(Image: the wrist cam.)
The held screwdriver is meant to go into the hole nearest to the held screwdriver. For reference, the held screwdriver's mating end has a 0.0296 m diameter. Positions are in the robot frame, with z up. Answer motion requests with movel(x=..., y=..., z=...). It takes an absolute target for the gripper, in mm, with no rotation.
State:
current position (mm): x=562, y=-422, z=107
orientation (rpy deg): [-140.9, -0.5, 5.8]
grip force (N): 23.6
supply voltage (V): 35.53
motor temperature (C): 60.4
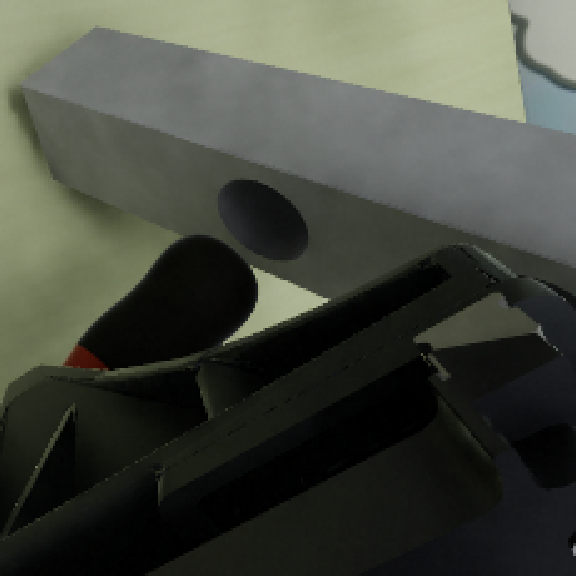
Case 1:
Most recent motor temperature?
60.4 C
